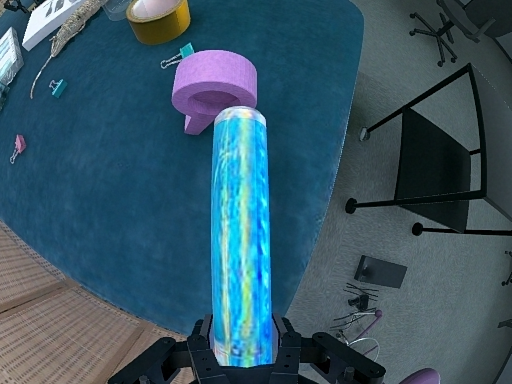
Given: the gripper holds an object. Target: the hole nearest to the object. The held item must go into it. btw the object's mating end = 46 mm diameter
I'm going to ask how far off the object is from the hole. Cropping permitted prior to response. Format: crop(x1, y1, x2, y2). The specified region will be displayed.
crop(130, 80, 400, 350)
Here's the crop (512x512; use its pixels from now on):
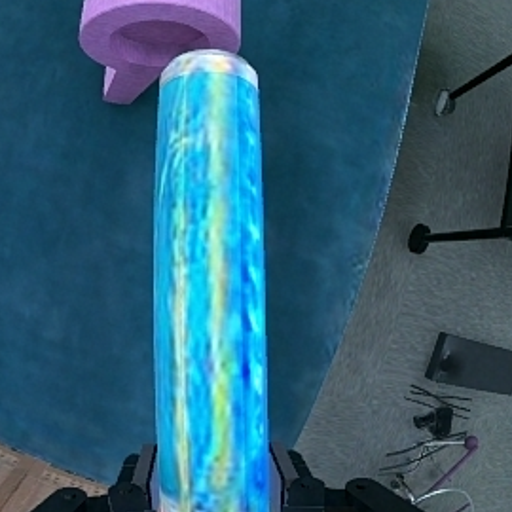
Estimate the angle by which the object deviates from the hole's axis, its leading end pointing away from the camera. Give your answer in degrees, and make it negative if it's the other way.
8
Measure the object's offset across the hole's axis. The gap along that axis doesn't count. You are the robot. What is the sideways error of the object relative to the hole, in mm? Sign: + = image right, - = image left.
+25 mm
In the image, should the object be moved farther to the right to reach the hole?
No
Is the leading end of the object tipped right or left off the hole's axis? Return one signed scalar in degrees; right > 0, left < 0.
0
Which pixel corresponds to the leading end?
[209, 72]
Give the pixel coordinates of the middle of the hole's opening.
[159, 45]
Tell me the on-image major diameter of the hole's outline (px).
102 px
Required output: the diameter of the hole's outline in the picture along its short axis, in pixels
46 px
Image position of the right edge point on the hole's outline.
[210, 47]
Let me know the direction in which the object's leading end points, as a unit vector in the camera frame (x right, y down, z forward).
[-0.02, -0.97, 0.22]
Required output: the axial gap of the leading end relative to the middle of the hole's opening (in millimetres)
15 mm
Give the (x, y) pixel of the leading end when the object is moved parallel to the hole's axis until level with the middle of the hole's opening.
[209, 45]
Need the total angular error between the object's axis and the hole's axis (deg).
8°
